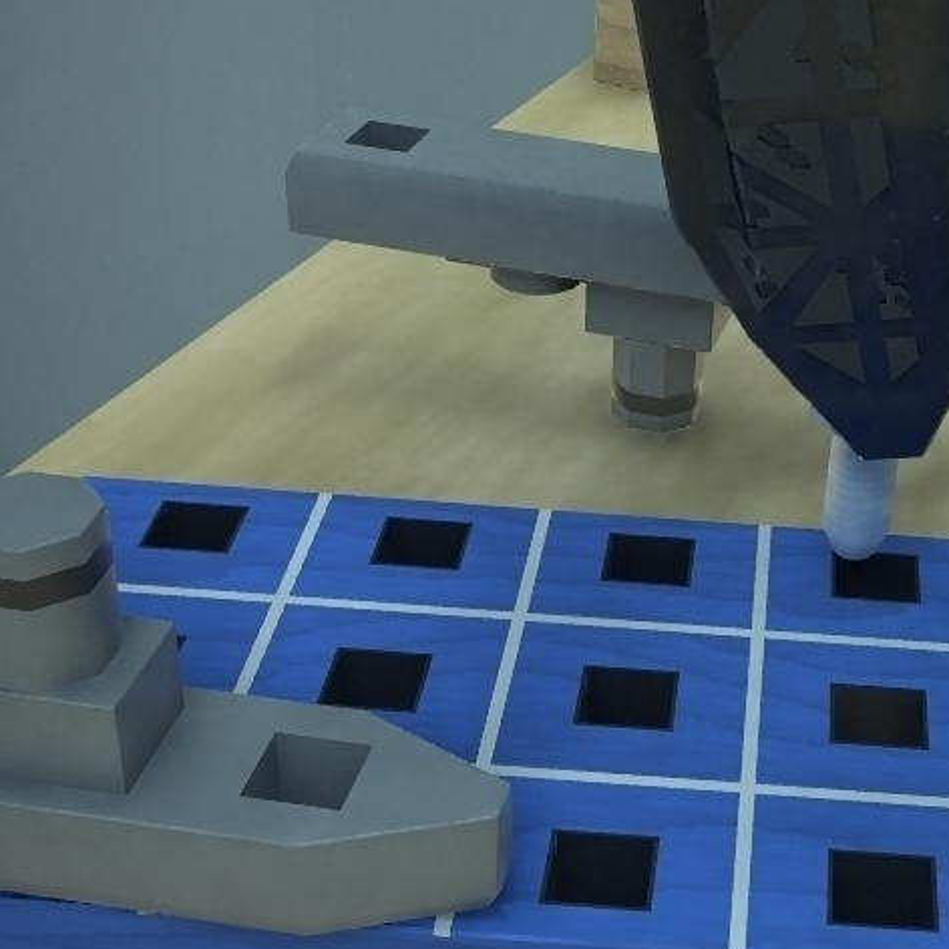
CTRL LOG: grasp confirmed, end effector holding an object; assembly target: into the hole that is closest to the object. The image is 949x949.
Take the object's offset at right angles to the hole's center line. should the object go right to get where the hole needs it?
yes

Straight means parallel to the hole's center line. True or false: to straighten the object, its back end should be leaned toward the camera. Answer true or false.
false

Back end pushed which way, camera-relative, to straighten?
Away from the camera.
